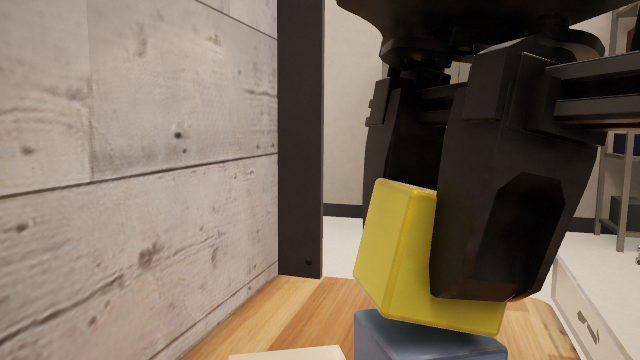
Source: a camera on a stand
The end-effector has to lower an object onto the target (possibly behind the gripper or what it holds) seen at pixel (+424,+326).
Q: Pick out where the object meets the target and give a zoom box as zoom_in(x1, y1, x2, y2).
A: zoom_in(270, 60, 570, 360)
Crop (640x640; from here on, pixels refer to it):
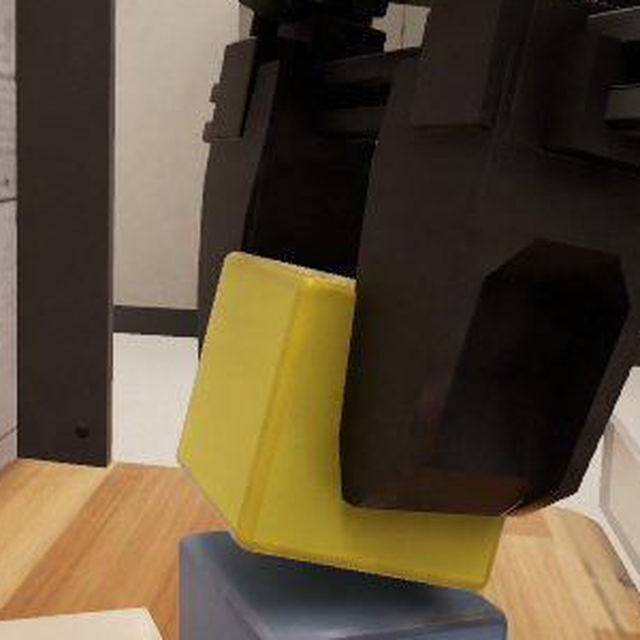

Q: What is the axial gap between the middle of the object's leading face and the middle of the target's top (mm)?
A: 6 mm

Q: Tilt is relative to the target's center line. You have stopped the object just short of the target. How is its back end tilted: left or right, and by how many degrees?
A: Right, 12°

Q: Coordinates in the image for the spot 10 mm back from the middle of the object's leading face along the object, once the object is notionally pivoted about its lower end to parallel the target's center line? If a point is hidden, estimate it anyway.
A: (317, 443)

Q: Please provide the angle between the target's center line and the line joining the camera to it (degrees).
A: 66 degrees

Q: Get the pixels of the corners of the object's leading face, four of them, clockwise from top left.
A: (170, 463), (373, 502), (490, 598), (235, 552)

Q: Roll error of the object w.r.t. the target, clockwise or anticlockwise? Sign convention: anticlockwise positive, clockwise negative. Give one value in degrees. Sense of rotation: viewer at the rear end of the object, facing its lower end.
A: -5

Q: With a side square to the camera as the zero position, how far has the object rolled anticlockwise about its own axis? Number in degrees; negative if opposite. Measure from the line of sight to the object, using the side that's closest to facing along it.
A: 26

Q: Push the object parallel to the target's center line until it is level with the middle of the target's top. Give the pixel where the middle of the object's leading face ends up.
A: (313, 568)

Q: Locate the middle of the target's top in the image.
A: (329, 568)

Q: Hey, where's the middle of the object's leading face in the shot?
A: (314, 524)

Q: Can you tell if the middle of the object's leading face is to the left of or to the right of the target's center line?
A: Left

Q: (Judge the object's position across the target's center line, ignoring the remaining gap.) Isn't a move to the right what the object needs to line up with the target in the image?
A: Yes

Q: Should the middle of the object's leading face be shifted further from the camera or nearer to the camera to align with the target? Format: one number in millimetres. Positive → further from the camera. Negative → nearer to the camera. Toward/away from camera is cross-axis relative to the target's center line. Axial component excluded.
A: 1

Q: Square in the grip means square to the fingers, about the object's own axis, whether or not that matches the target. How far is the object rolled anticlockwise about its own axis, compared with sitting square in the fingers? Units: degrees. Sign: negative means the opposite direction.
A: -8

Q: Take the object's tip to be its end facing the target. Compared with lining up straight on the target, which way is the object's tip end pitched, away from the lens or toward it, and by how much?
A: Toward the lens, 6°

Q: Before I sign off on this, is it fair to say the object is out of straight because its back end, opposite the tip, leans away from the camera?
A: Yes

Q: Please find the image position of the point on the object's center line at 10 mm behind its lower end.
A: (335, 444)

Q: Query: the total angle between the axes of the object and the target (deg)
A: 14 degrees
